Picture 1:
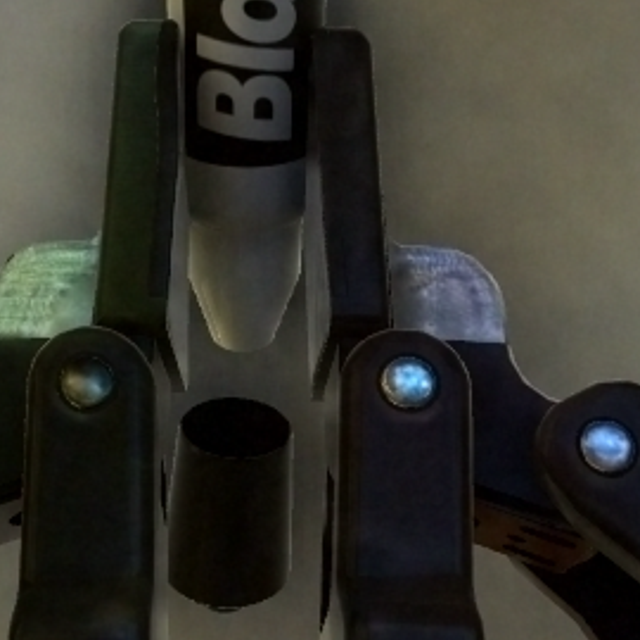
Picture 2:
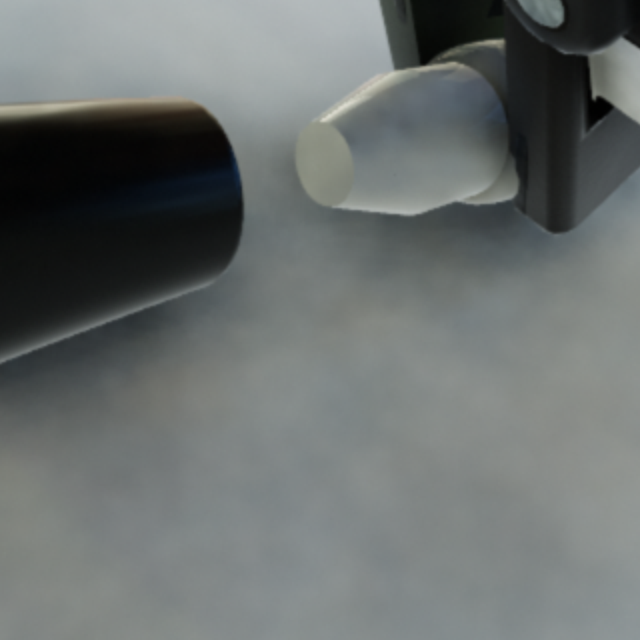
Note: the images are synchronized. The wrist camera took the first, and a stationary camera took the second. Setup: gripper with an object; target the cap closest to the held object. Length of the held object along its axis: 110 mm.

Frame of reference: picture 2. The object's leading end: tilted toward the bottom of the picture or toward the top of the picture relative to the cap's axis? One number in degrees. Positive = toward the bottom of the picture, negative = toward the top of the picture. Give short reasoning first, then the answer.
Leading end at (323, 164)
20 mm back along its center line: (462, 127)
If it were straight, that would be at (465, 142)
The difference has a component of 14.7 px toward the top of the picture
At about 9.34 px/mm, that's 14.7 / 9.34 = 1.6 mm
Its tail end leans asin(1.6 / 20) = 5° that way, so its leading end points toward the bottom of the picture
So: 5
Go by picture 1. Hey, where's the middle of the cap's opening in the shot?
(235, 427)
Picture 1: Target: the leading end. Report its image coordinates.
(243, 335)
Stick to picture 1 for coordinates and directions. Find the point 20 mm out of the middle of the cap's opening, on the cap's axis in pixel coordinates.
(245, 296)
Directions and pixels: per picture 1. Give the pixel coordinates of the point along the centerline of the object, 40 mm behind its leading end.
(246, 38)
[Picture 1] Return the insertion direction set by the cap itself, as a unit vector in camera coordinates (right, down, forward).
[-0.07, 0.90, 0.44]
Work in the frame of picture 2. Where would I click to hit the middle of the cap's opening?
(189, 191)
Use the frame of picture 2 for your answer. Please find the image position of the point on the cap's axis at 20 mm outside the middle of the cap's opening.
(364, 160)
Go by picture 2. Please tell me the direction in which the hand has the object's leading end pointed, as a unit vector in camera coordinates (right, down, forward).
[-0.55, 0.30, -0.78]
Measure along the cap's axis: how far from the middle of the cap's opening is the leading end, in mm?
14.5 mm
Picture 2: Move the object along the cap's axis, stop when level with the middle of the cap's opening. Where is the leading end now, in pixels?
(191, 187)
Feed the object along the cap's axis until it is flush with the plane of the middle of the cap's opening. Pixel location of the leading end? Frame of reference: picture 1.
(236, 428)
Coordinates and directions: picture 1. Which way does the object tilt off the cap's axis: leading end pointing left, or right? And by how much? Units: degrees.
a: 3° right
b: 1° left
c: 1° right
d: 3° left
a
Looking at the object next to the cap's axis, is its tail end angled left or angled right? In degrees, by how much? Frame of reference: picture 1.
left, 3°
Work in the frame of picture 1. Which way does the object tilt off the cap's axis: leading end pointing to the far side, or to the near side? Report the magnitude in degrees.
far side, 3°
